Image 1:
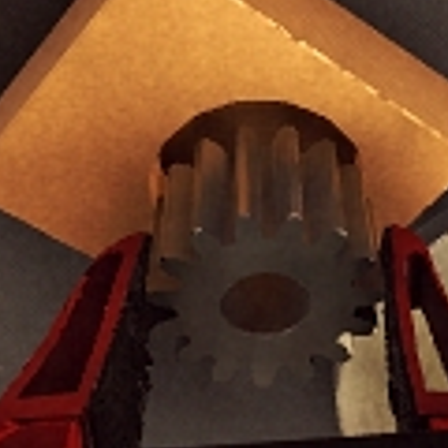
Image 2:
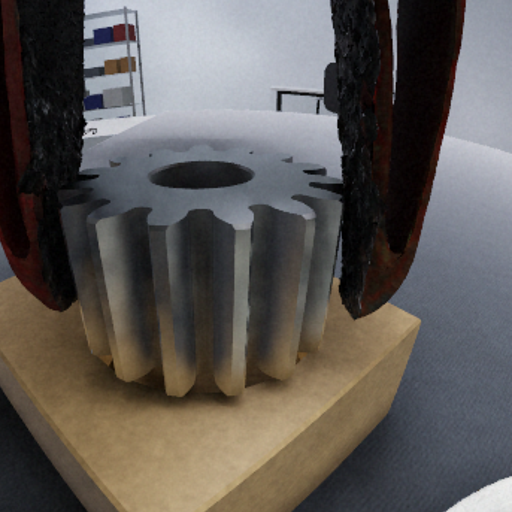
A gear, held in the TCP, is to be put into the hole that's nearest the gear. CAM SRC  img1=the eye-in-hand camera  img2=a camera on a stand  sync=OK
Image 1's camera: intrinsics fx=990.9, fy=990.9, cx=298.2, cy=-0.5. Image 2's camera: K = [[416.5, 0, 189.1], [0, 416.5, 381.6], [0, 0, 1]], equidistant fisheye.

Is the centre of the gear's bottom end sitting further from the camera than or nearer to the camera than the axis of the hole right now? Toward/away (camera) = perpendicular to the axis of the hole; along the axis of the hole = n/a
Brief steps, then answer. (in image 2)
Image 2: leading end at [204, 312], hole at [203, 312]
Image 1: leading end at [263, 209], hole at [258, 190]
Let g be the gap along the axis, d the offset away from image 2's camera, and s the offset to the right in image 2
s ≈ 0.3 mm
In image 2 it looks 0.0 mm out along the axis: 0.84 g + 0.55 d = 0.0
In image 1 it looks 3.7 mm out along the axis: 0.63 g - 0.76 d - 0.15 s = 3.7
Solving: g = 2.1 mm, d = -3.2 mm
Answer: Nearer
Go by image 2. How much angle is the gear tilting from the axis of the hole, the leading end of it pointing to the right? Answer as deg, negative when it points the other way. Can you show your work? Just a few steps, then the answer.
Leading end at [204, 312]
20 mm back along its center line: [201, 206]
If it were straight, that would be at [201, 205]
The difference has a component of 0.7 px to the right
At about 6.6 px/mm, that's 0.7 / 6.6 = 0.1 mm
Its rear end leans asin(0.1 / 20) = 0° that way
Answer: 0
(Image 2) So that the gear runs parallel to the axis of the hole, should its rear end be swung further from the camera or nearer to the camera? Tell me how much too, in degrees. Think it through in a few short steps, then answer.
If it were straight, the gear would be seen about 57° from end-on
It's seen about 55° from end-on
Its rear end leans 57 - 55 = 2° nearer to the camera, so its leading end points further from the camera
Answer: 2° further
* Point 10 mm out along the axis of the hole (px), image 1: [258, 223]
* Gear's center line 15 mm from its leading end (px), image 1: [264, 263]
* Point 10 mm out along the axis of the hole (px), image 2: [201, 264]
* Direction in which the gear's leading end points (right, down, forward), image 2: [0.04, 0.72, 0.70]
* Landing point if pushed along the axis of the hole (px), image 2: [205, 322]
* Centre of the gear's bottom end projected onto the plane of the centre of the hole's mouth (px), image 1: [263, 202]
